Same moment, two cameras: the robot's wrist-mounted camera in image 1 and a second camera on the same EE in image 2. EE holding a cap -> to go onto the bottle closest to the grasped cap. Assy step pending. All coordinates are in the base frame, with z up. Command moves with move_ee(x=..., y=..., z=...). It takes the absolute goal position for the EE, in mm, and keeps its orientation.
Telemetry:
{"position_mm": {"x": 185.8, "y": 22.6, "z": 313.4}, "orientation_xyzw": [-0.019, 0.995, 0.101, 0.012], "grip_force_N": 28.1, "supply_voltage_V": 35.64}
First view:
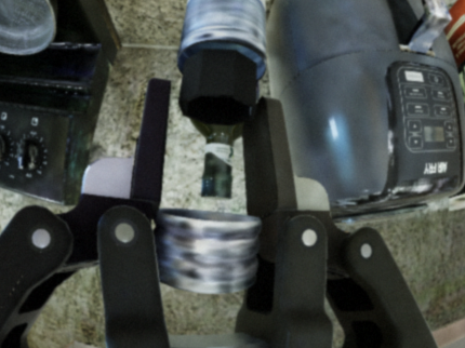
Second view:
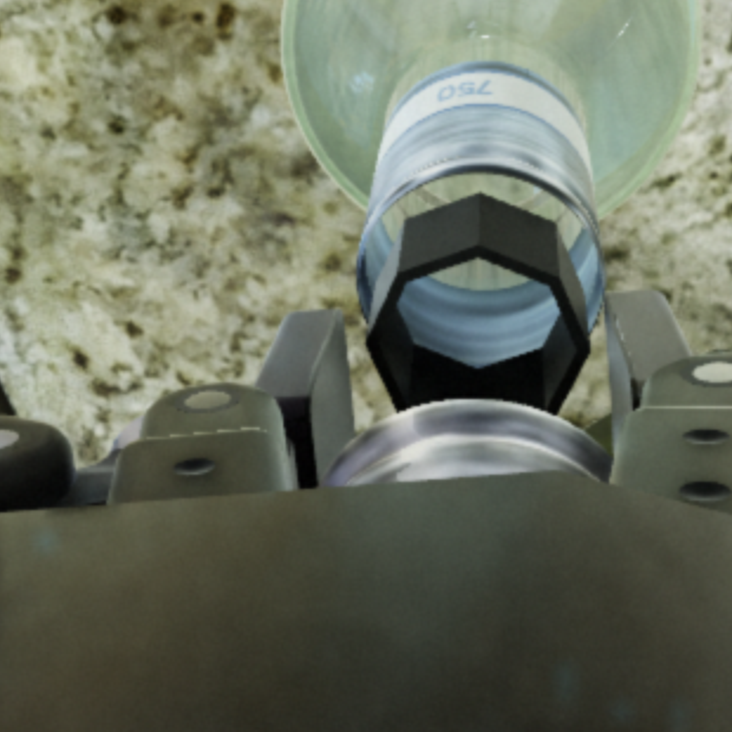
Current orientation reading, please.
[-0.019, 0.995, 0.101, 0.012]
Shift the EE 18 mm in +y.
move_ee(x=185.8, y=40.6, z=313.4)
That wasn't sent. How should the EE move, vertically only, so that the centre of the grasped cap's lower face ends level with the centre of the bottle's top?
move_ee(x=185.8, y=22.6, z=282.9)
